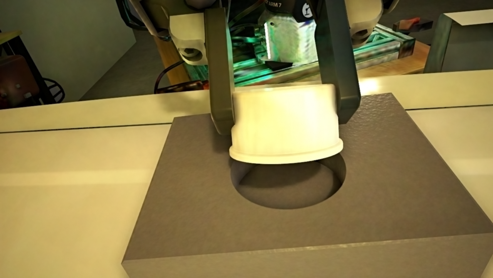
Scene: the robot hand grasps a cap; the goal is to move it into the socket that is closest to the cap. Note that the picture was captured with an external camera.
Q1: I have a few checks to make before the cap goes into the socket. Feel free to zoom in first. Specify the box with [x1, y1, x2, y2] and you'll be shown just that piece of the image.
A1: [200, 40, 430, 270]
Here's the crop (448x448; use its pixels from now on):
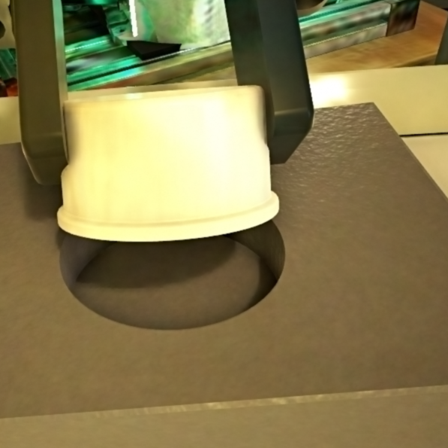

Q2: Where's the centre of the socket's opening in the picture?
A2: [168, 247]

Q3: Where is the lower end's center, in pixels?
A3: [165, 213]

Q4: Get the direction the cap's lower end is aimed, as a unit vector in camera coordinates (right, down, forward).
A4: [0.09, 0.98, 0.19]

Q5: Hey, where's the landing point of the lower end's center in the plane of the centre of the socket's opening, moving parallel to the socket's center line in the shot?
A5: [168, 249]

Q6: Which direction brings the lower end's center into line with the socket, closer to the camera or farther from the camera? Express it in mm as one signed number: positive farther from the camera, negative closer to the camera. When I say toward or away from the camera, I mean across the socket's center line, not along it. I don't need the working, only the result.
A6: 0

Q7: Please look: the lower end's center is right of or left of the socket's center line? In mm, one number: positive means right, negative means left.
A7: 0

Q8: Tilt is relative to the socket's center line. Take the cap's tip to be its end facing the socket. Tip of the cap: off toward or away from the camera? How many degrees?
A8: Toward, 25°

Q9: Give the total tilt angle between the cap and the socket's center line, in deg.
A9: 25°
